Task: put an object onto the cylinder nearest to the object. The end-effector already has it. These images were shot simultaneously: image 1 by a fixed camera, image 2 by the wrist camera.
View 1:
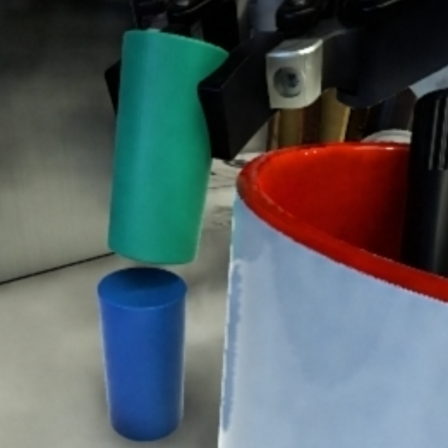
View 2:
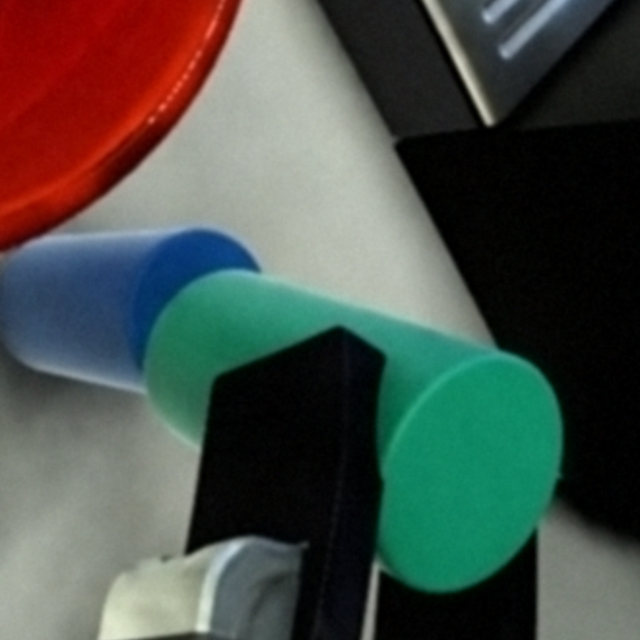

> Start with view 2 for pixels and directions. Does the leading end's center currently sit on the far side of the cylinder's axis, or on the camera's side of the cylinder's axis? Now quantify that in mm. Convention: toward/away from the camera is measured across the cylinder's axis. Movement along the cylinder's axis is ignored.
Camera's side, 1.4 mm
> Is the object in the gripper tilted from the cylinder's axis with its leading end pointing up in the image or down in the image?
Up
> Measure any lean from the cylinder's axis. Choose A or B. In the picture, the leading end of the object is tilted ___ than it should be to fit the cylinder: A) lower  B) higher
B
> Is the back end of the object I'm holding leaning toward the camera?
Yes.
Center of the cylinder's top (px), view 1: (142, 285)
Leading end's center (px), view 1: (152, 251)
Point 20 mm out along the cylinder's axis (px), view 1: (141, 227)
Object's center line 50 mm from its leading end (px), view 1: (173, 80)
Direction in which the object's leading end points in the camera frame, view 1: [-0.16, 0.90, 0.41]
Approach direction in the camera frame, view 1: [-0.05, 0.83, 0.55]
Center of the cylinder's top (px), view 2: (204, 315)
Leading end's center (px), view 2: (225, 358)
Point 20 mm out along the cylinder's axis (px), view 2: (277, 321)
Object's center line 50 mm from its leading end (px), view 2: (428, 456)
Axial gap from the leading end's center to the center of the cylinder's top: 9.5 mm
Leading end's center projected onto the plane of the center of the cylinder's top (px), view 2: (193, 354)
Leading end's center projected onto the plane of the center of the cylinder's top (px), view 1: (152, 277)
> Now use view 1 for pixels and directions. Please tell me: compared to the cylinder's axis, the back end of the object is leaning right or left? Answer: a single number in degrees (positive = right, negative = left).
+7
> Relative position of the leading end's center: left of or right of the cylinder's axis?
Right
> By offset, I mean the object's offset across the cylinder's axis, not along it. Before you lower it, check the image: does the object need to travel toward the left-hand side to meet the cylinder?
Yes
